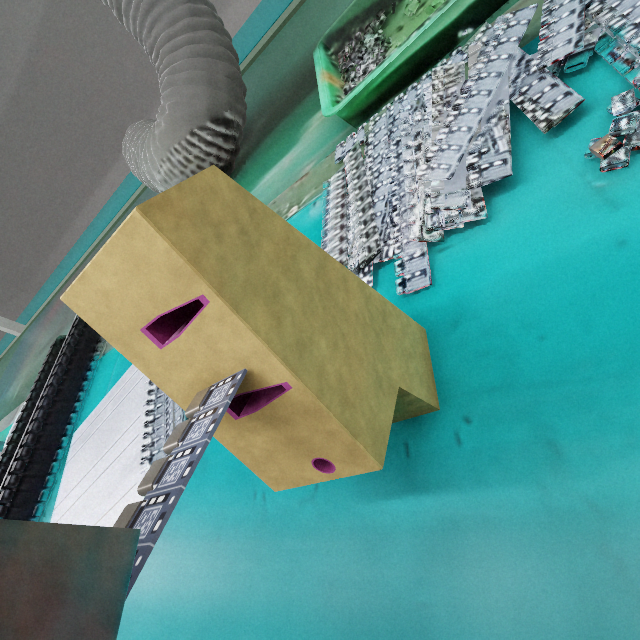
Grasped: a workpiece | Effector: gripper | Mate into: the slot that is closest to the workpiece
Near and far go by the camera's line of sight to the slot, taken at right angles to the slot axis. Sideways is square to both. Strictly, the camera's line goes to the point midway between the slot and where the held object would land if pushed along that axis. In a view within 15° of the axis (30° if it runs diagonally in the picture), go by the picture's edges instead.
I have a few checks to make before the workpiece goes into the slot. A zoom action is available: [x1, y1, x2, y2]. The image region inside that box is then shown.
[30, 260, 330, 560]
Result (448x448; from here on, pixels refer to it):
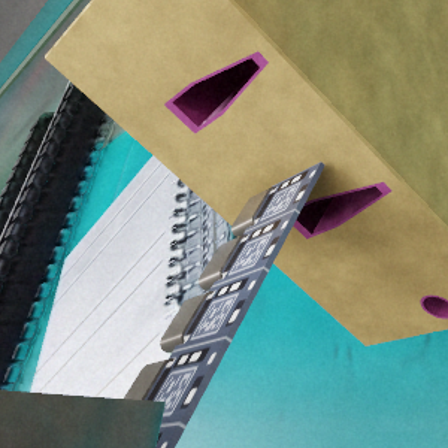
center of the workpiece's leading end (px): (290, 179)
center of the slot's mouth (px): (337, 208)
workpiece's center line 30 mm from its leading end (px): (203, 331)
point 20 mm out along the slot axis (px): (285, 298)
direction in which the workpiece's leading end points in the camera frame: [0.24, -0.62, 0.75]
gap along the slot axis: 1 mm
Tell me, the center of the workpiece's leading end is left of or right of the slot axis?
left
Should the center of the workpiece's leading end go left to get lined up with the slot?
no
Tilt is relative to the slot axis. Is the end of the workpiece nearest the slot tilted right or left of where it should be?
left
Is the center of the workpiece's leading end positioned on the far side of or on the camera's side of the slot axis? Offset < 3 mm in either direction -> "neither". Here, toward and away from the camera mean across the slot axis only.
neither
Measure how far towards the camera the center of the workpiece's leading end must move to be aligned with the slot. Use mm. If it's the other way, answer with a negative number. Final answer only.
-1
